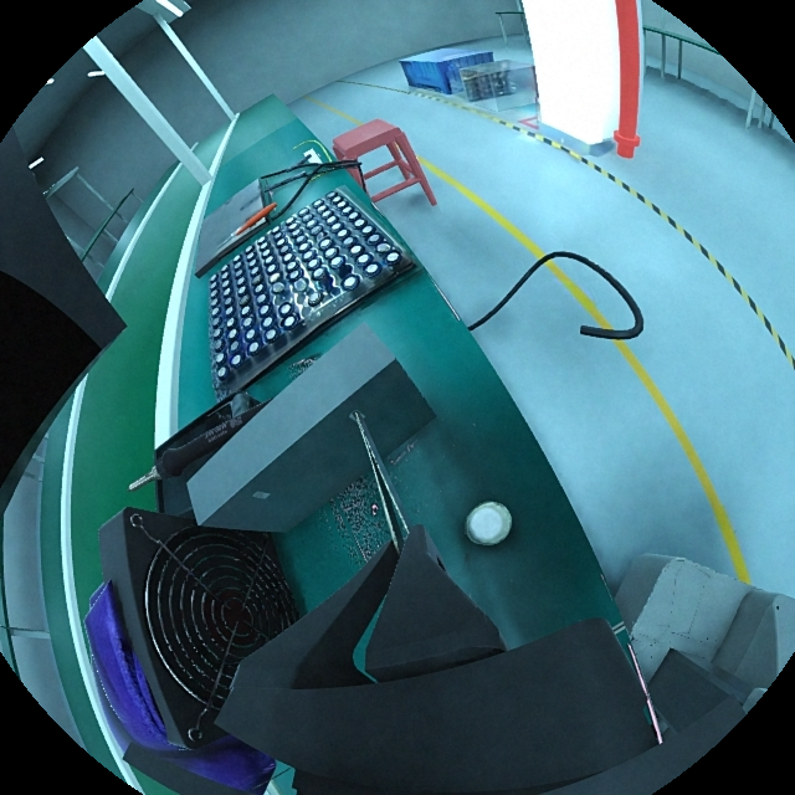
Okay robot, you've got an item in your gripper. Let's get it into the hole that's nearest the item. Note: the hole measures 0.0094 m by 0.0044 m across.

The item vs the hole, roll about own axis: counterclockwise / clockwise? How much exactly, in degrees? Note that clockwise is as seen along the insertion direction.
Hard to tell from this view: somewhere between 31° clockwise and 8° counterclockwise. I'd look again from closer, or from another side.

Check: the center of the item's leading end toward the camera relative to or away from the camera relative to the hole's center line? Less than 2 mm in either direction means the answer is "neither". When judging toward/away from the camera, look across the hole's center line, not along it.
Toward

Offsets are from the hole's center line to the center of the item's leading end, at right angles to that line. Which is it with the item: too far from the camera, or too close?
Too close to the camera, 8.4 mm.

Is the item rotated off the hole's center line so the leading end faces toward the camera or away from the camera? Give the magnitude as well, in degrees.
Toward, 2°

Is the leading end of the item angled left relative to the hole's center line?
No

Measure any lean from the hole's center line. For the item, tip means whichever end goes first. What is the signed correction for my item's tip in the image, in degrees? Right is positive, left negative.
-12°

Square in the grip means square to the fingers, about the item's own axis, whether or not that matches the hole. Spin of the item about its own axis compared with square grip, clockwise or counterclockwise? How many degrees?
Can't tell exactly from this view: somewhere between 24° clockwise and 15° counterclockwise. A closer look or another angle would help.

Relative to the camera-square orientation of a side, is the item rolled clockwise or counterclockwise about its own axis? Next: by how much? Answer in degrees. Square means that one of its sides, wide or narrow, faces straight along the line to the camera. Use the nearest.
Hard to tell from this view: somewhere between 11° counterclockwise and 50° counterclockwise. I'd look again from closer, or from another side.

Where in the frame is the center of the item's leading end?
(358, 414)

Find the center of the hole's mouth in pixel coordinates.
(356, 416)

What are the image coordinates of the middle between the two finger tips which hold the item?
(410, 543)

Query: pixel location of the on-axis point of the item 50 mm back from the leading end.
(399, 521)

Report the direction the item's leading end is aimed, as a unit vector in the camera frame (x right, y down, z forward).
[-0.36, -0.80, 0.47]

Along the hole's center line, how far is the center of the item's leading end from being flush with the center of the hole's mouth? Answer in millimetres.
4.9 mm

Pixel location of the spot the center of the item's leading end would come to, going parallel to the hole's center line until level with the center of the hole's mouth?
(353, 407)

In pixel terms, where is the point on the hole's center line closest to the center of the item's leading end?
(361, 423)
